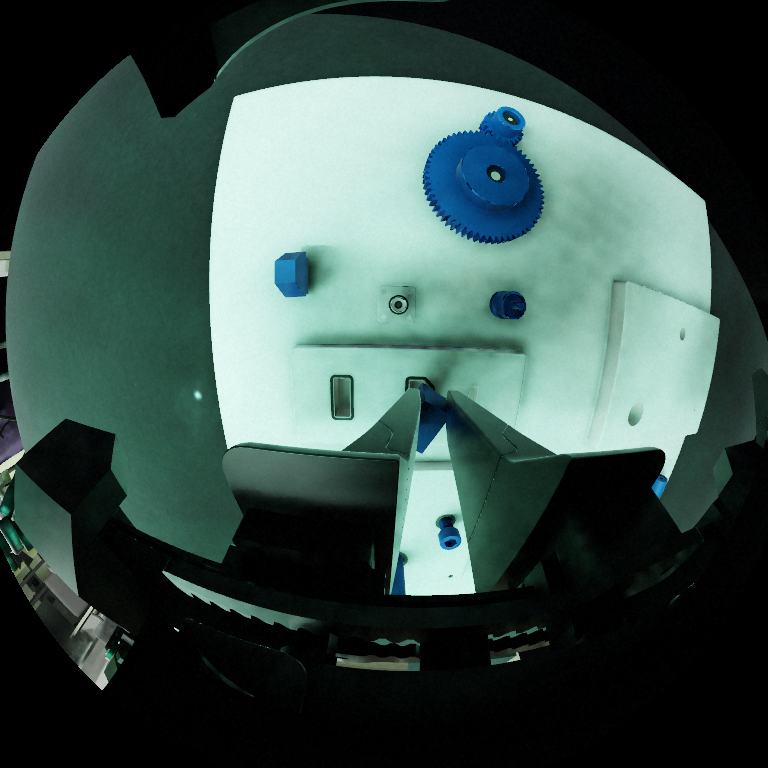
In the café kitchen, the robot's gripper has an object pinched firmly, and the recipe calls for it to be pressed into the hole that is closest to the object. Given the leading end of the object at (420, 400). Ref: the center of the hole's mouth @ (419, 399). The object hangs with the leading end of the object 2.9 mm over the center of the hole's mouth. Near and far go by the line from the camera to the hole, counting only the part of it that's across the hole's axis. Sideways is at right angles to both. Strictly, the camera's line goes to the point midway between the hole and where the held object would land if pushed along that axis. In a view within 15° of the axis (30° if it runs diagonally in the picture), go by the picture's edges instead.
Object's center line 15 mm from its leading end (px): (421, 415)
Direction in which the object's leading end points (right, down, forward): [0.06, -0.37, 0.93]
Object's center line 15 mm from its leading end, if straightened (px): (424, 412)
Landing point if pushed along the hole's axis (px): (419, 398)
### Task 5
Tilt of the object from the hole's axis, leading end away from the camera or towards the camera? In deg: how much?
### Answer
4° towards
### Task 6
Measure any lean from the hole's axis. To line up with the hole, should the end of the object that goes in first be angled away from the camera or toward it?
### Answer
away
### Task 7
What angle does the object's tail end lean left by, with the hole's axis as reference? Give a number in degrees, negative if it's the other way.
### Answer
6
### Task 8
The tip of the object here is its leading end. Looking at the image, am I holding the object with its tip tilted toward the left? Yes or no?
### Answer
No
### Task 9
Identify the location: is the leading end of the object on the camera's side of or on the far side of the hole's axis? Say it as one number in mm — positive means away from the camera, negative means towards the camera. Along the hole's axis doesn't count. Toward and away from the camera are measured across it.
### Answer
0
